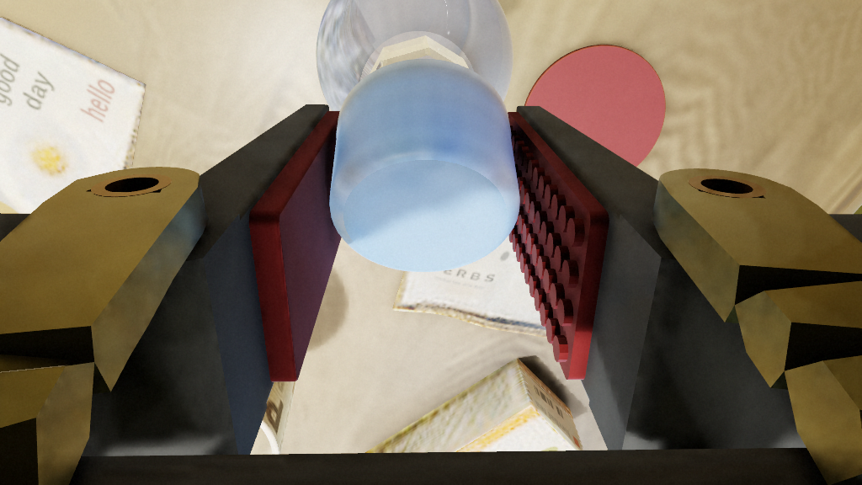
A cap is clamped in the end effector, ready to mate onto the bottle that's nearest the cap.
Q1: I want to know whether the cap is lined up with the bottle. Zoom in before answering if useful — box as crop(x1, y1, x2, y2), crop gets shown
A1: crop(280, 0, 590, 310)
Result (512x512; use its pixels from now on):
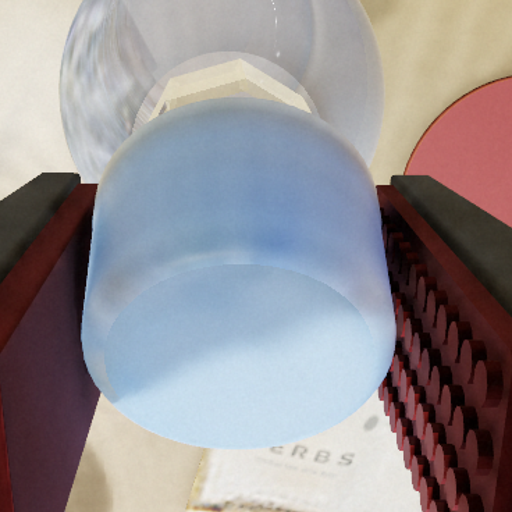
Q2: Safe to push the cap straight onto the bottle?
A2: Not yet. Swing the cap's rear end 23° up in the image, pivoting on its leading end. Then slide it straight on.
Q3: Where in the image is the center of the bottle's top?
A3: [231, 186]
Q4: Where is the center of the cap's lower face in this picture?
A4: [236, 217]
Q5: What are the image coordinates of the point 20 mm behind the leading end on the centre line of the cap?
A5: [239, 346]
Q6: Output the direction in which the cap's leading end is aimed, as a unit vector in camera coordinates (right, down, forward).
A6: [-0.02, -0.77, 0.64]
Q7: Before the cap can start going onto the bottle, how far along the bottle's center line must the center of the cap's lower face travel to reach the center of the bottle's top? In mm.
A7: Unclear from nearly end-on: roughly 11 to 24 mm. A look from the side would help.
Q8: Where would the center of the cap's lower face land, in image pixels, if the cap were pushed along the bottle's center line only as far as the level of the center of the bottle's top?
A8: [233, 184]
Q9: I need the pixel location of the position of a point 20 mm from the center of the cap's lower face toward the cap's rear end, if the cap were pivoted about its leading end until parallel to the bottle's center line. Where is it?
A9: [243, 278]
